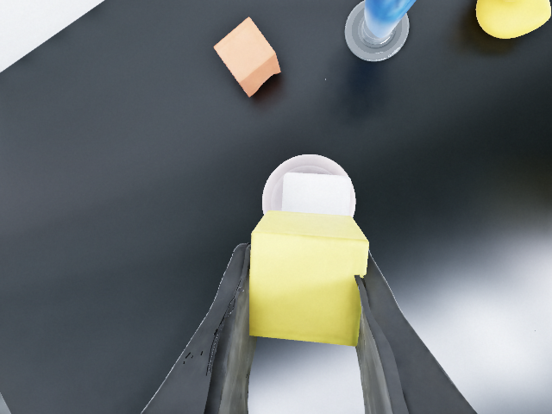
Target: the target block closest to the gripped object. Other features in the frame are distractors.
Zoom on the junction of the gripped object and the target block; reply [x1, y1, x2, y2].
[170, 120, 430, 380]
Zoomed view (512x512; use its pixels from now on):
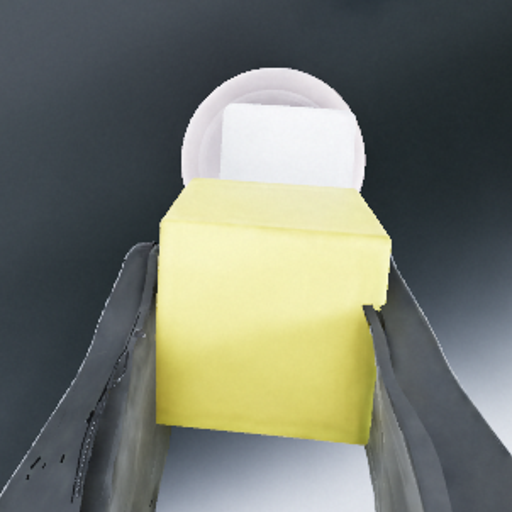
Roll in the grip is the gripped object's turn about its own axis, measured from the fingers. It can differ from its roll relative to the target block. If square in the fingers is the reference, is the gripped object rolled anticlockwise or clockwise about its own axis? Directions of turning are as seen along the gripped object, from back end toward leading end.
Clockwise
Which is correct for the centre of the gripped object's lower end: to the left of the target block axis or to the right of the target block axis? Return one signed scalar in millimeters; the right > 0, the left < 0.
-3.9
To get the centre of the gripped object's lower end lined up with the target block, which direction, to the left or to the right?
Right
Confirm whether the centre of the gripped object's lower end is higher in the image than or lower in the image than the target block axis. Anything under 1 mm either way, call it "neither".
Lower
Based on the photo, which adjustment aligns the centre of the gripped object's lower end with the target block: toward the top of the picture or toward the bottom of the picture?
Up
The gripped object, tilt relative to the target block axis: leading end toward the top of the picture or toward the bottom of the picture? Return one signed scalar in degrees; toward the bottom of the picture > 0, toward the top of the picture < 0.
-7
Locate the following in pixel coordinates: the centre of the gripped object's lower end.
(267, 261)
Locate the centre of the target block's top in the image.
(285, 171)
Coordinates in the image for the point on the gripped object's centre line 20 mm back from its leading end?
(266, 300)
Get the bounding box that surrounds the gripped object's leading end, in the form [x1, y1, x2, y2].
[185, 176, 357, 344]
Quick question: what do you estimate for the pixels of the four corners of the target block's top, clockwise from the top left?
(225, 104), (357, 112), (346, 239), (217, 228)
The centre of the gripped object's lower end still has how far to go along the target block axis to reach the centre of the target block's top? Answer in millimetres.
Hard to tell when looking along the axis: probably 18 to 33 mm. A side view would settle it.
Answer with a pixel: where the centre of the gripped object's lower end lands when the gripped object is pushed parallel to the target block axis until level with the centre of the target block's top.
(269, 240)
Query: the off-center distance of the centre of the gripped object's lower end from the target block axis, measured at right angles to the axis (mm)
18.1 mm
